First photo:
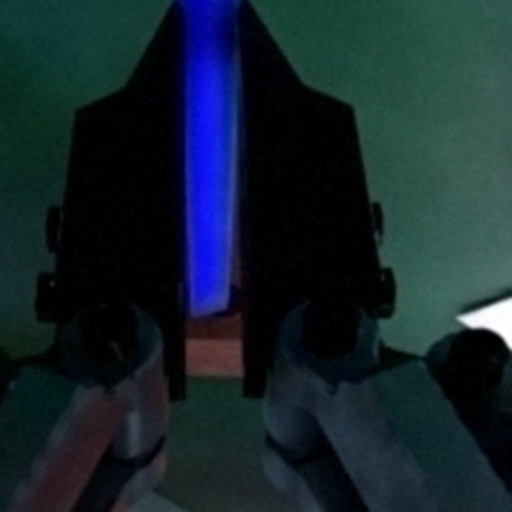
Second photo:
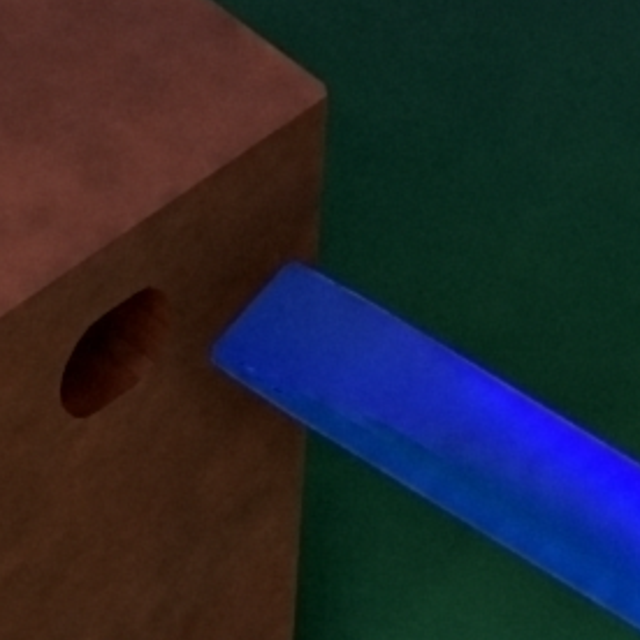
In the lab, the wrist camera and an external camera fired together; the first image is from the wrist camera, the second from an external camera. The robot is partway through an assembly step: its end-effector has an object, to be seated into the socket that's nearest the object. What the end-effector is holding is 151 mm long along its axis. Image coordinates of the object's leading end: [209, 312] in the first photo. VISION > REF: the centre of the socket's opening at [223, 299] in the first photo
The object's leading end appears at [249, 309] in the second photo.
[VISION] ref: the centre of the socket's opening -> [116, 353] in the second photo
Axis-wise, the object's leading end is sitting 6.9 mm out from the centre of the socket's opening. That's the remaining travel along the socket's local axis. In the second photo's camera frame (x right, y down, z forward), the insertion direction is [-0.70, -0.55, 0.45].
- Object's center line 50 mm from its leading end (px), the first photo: [210, 211]
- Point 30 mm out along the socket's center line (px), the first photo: [241, 244]
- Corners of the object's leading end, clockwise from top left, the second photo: [290, 255], [293, 266], [208, 363], [205, 352]
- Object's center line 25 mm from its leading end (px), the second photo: [577, 508]
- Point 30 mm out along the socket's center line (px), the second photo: [466, 625]
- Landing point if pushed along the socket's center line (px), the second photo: [169, 247]
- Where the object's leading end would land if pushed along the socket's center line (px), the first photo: [206, 323]
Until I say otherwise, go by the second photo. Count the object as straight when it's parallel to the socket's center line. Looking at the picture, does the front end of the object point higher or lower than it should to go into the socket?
lower
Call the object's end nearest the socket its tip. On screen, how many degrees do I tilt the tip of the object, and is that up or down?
6°, up
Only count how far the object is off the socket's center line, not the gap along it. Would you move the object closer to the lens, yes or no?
No
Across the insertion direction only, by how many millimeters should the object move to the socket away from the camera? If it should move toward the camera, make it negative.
+2.8 mm
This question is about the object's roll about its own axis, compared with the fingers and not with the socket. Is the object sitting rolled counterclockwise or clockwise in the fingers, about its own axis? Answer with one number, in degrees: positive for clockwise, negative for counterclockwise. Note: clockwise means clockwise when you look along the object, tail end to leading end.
-14
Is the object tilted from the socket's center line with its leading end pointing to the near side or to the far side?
Near side
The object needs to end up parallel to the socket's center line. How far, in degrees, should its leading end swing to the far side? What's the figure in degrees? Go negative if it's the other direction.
3
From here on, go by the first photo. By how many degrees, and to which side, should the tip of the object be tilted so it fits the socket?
6° to the left
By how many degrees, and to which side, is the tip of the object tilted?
6° to the right
